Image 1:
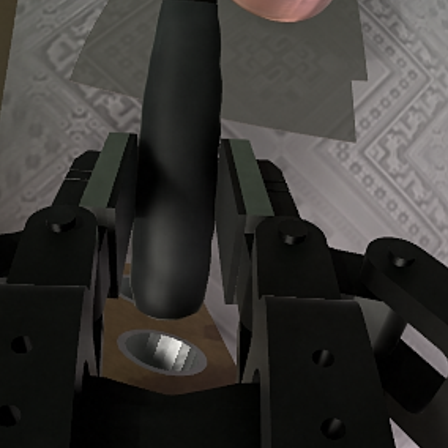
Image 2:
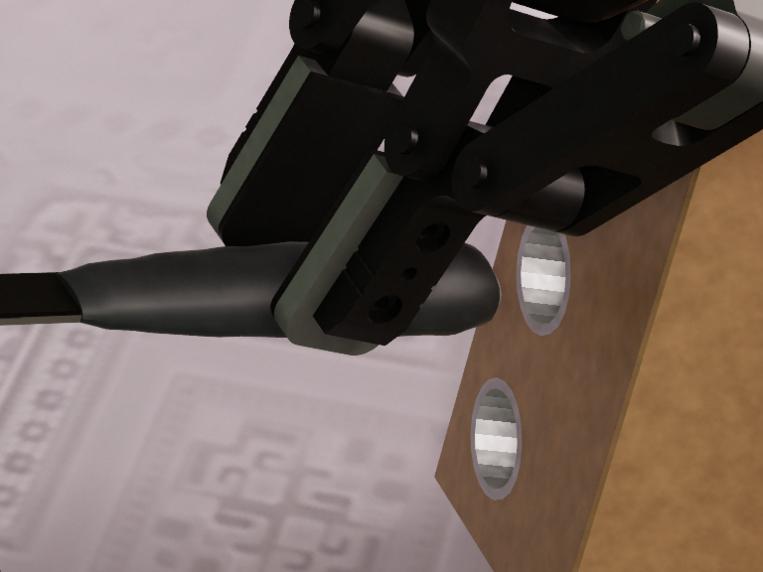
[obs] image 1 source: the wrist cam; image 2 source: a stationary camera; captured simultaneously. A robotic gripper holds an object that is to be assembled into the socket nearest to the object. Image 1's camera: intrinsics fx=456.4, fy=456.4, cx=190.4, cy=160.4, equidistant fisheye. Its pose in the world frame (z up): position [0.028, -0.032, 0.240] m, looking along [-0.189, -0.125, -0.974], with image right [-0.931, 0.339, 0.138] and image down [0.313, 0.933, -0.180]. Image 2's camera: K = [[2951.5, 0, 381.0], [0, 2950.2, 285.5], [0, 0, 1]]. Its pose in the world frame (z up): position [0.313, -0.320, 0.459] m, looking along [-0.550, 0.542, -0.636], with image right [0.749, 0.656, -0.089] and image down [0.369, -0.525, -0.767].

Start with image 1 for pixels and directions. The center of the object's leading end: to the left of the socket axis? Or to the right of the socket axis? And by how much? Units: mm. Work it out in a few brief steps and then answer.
Leading end at (166, 314), socket at (162, 351)
Gap along the axis ≈ 11.6 mm
Pushed straight in, it lands at (154, 345)
Its miss has a component of 9.7 px left
Scale that way ≈ 3.36 px/mm
Offset = 9.7 / 3.36 = 2.9 mm
Answer: Left, 2.9 mm

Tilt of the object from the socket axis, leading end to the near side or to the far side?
Far side

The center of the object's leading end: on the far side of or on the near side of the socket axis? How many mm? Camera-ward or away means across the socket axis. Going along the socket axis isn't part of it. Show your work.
Image 1: leading end at (166, 314), socket at (162, 351)
Image 2: leading end at (486, 284), socket at (542, 274)
Let g be the gap along the axis, d the offset away from image 1's camera, and s the offset to the right in image 1
s ≈ -2.9 mm
In image 1 it looks 10.5 mm out along the axis: 0.83 g + 0.56 d + 0.01 s = 10.5
In image 2 it looks 3.2 mm across the axis (down is positive): 0.72 d - 0.69 s = 3.2
Solving: g = 11.6 mm, d = 1.7 mm
Answer: Far side, 1.7 mm

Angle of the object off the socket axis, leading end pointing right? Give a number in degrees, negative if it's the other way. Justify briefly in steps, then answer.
Leading end at (166, 314)
50 mm back along its center line: (181, 143)
If it were straight, that would be at (224, 152)
The difference has a component of 42.5 px left
At about 3.9 px/mm, that's 42.5 / 3.9 = 10.9 mm
Its back end leans asin(10.9 / 50) = 13° that way, so its leading end points right
Answer: 13
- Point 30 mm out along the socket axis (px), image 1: (195, 265)
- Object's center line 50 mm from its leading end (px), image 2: (250, 289)
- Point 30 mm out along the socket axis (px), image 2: (394, 255)
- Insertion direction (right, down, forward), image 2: [0.93, 0.11, 0.35]
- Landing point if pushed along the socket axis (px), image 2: (542, 291)

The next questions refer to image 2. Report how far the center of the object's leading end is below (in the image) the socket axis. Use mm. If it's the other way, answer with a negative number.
3.2

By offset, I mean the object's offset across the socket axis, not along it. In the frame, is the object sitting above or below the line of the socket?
Below
